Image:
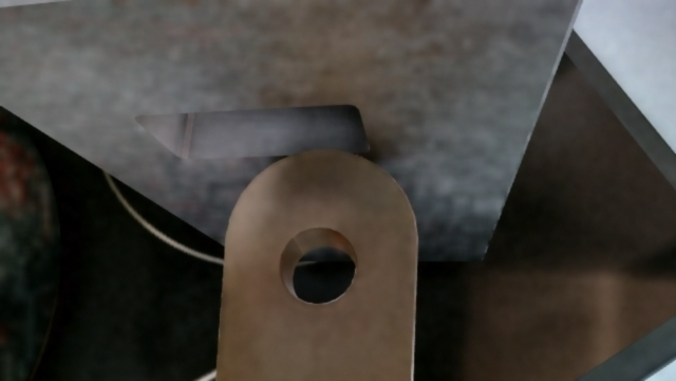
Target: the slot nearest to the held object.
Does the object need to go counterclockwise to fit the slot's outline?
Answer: Yes
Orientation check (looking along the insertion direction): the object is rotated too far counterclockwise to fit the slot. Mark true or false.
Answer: False
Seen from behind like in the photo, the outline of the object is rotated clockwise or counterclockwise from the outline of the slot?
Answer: clockwise
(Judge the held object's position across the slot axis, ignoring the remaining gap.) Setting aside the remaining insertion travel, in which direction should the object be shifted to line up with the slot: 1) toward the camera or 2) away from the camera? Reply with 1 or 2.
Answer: 1
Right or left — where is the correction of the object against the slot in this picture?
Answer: Left
